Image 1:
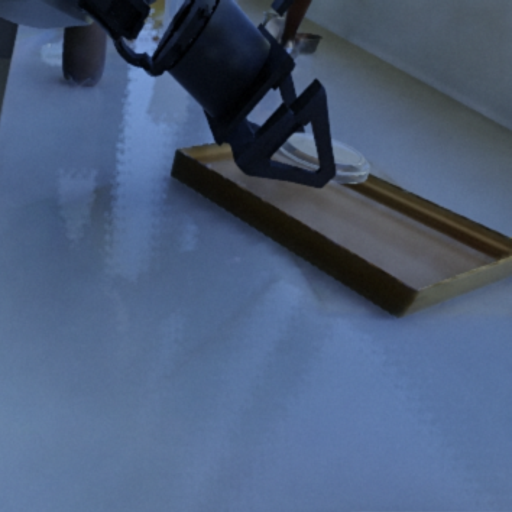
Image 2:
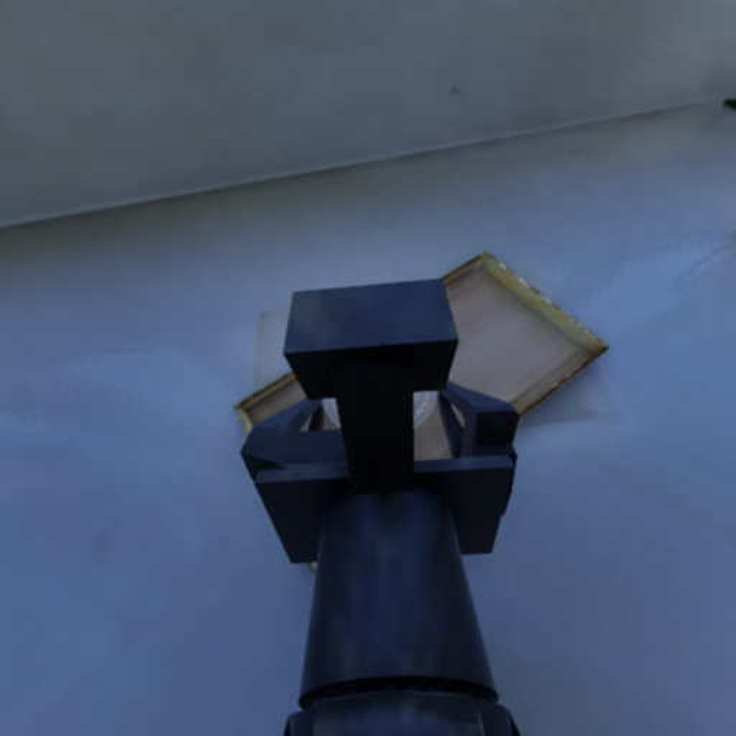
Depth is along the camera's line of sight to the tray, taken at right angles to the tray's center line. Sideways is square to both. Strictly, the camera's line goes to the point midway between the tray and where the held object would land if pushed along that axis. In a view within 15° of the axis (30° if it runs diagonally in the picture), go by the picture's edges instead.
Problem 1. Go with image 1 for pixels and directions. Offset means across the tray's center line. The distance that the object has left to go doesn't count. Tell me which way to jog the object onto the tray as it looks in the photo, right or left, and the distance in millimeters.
Right, 22 millimeters

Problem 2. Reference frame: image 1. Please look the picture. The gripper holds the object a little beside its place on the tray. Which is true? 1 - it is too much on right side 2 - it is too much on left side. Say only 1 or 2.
2

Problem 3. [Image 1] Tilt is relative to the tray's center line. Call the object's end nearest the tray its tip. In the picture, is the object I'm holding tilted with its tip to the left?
Yes

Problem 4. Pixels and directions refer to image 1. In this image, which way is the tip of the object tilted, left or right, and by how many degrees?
Left, 6 degrees

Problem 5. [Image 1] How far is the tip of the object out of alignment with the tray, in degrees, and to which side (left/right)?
6 degrees, left

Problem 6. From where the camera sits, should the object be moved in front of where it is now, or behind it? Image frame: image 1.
in front
